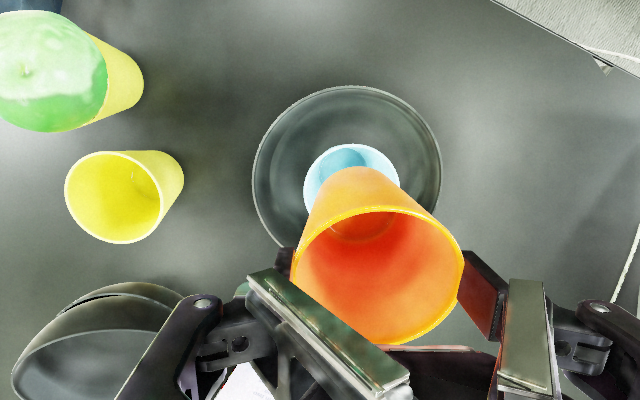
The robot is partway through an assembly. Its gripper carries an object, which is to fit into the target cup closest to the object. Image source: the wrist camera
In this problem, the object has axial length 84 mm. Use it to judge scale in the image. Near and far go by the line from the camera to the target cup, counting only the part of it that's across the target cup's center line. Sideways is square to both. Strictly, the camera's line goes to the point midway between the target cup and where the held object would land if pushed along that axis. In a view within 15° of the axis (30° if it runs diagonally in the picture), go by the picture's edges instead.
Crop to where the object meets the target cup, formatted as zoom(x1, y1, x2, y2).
zoom(230, 110, 470, 350)
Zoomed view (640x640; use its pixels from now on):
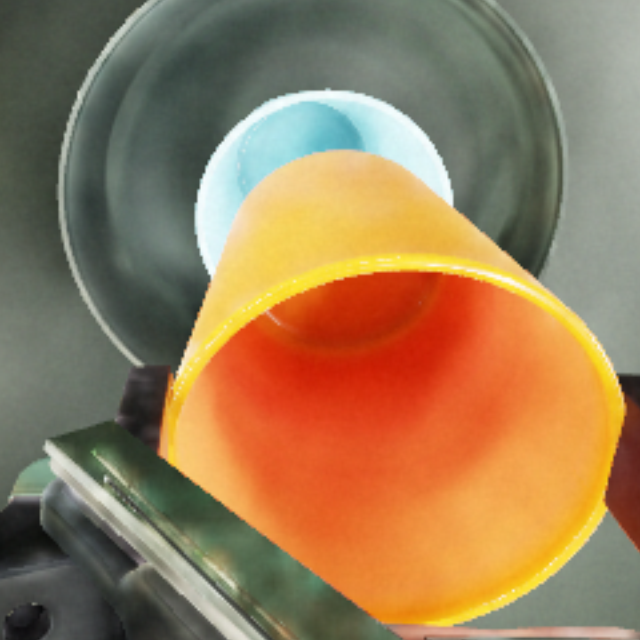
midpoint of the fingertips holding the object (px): (376, 399)
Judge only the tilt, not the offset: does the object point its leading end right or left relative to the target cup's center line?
right
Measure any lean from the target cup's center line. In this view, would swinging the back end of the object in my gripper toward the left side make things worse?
Yes
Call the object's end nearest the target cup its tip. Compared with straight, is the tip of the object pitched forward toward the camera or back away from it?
The tip is pitched forward toward the camera.
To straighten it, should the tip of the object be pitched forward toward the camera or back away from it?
The tip should be pitched back away from the camera.
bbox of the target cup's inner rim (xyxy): [204, 99, 445, 333]
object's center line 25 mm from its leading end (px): (349, 299)
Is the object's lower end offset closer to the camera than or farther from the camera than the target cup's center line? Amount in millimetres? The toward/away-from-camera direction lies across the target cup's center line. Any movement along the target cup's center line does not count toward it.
6.4 mm closer
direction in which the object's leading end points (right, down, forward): [-0.01, -0.42, 0.91]
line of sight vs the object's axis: 26°
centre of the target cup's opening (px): (325, 220)
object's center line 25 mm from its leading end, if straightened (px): (351, 285)
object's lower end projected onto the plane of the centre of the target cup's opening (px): (316, 202)
